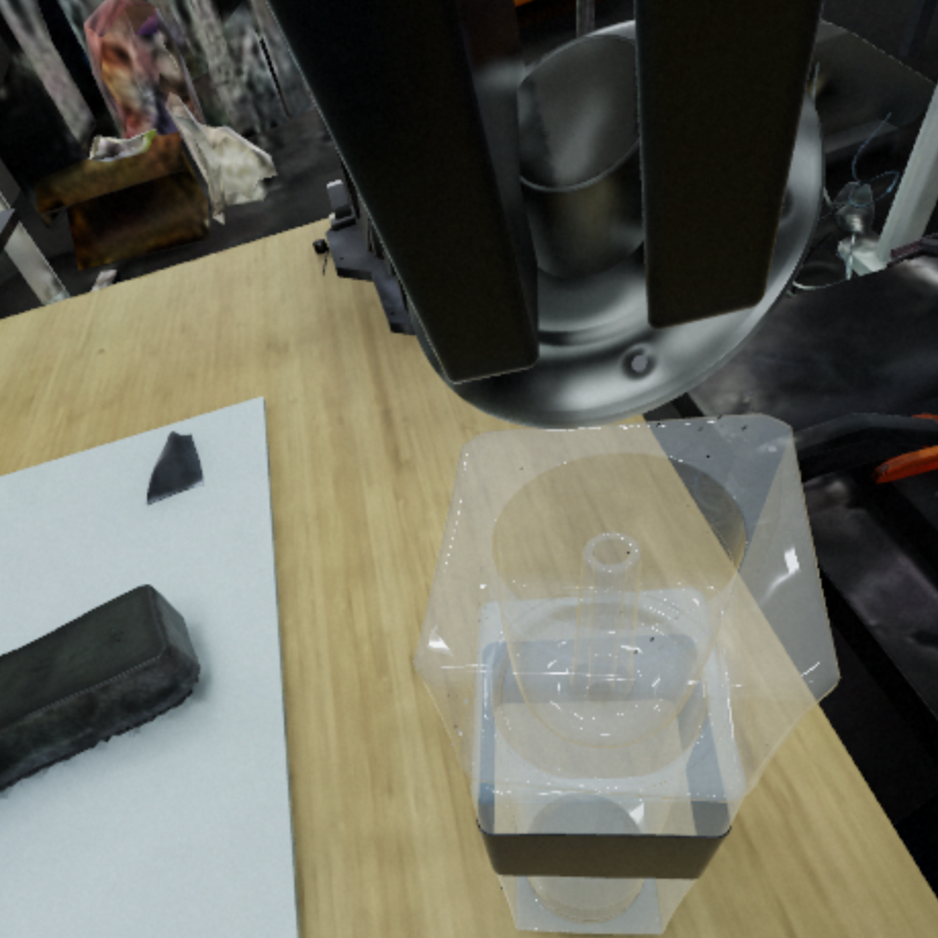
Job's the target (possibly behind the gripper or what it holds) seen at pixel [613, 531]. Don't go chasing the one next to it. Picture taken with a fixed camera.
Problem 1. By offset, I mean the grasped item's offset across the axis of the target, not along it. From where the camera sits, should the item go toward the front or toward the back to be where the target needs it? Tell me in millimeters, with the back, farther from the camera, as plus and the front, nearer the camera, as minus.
+3 mm
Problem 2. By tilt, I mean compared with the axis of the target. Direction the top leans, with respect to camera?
Toward the camera.
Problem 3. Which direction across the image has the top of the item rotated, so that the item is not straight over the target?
Left
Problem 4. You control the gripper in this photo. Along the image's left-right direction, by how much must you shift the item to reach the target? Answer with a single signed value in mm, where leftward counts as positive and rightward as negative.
-4 mm
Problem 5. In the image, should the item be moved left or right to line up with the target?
Right
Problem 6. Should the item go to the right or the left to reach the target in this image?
The right
